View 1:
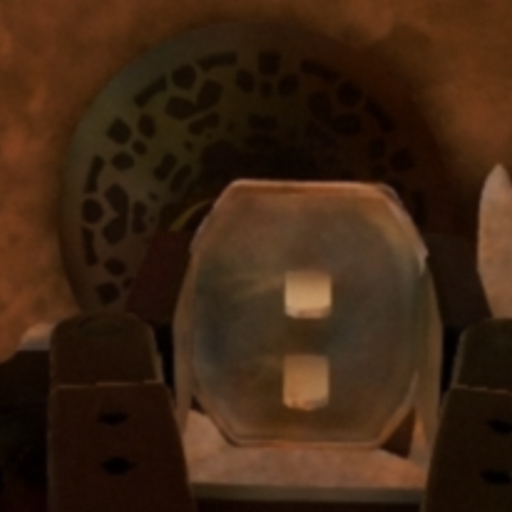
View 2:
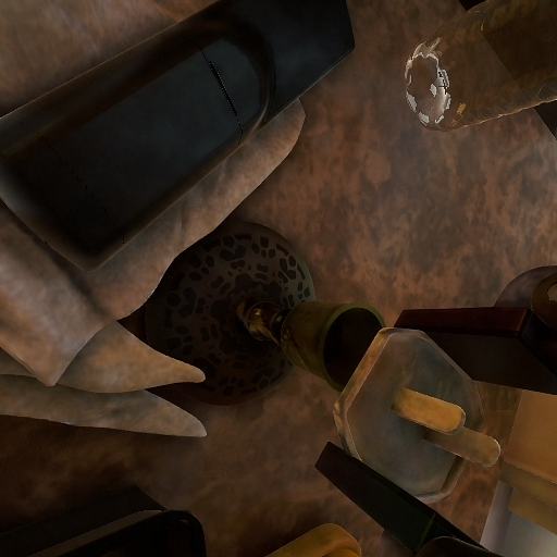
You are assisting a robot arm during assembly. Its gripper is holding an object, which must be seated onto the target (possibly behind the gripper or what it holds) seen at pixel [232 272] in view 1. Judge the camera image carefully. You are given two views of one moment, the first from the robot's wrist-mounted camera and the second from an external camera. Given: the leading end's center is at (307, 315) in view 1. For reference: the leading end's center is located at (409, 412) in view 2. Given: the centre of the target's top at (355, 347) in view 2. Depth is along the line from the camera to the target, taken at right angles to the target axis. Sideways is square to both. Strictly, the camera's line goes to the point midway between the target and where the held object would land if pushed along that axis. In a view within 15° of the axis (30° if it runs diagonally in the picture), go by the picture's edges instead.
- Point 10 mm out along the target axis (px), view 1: (228, 280)
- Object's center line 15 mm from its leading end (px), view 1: (307, 349)
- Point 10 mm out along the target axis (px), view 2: (378, 354)
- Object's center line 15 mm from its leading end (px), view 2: (462, 433)
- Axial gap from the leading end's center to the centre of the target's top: 30.1 mm
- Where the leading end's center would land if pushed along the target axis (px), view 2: (330, 378)
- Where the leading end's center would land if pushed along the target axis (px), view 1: (308, 285)
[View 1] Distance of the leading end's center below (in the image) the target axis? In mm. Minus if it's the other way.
2.3
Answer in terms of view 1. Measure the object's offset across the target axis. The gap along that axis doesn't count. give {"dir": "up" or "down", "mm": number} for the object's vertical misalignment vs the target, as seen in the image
{"dir": "down", "mm": 2.3}
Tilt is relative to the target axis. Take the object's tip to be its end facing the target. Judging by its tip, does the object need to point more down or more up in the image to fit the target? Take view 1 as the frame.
down
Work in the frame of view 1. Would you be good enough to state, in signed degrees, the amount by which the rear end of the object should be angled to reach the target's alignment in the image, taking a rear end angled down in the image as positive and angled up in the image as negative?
-8°
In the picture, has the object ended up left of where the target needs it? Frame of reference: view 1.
No
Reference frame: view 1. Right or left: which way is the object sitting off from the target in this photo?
right
